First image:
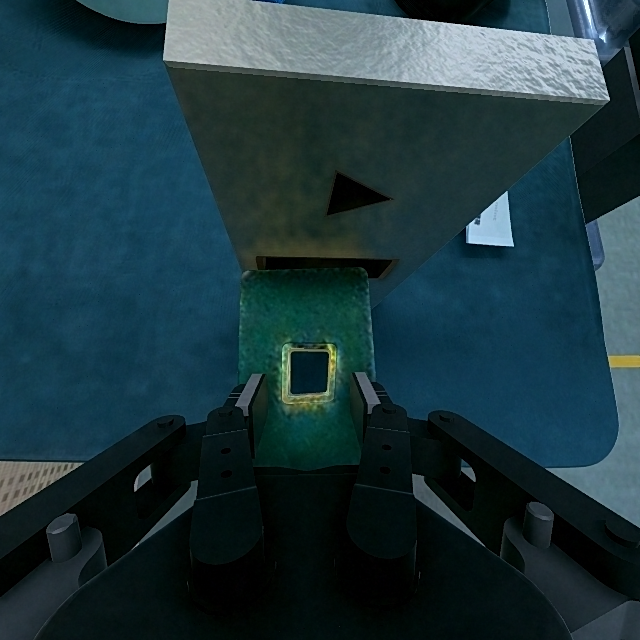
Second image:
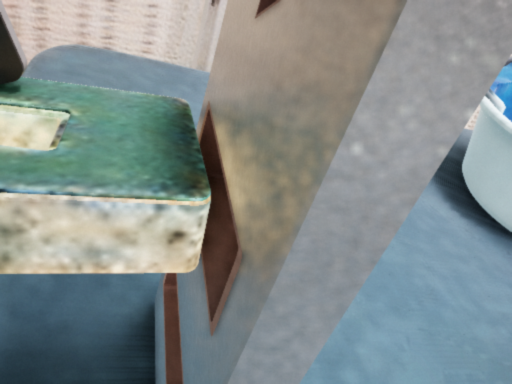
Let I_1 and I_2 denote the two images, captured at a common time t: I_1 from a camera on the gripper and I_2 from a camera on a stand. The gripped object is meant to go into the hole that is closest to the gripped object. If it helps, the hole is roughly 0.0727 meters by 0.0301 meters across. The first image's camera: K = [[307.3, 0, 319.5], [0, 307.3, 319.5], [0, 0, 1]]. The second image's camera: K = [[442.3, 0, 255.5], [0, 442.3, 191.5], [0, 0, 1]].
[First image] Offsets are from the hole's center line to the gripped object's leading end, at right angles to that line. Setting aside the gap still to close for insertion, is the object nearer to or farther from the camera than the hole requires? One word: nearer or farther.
nearer

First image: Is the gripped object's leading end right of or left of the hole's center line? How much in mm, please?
left, 12.2 mm

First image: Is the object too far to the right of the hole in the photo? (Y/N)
N

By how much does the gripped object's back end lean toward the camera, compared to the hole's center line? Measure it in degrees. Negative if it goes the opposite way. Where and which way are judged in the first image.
-3.0

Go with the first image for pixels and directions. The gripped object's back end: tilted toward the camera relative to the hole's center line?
no

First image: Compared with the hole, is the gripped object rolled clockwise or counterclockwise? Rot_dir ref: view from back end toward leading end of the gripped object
counterclockwise
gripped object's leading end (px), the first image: [305, 274]
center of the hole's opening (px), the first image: [325, 268]
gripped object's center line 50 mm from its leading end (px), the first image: [307, 361]
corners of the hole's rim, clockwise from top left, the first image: [262, 257], [393, 260], [377, 278], [265, 276]
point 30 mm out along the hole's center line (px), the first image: [327, 318]
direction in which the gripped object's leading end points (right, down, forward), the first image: [-0.03, -0.99, 0.16]
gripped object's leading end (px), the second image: [194, 175]
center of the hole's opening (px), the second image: [209, 201]
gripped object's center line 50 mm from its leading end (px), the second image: [34, 162]
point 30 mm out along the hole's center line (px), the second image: [113, 191]
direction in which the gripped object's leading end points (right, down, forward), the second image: [0.95, 0.07, 0.30]
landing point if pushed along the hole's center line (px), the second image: [206, 176]
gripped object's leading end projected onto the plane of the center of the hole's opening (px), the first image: [305, 268]
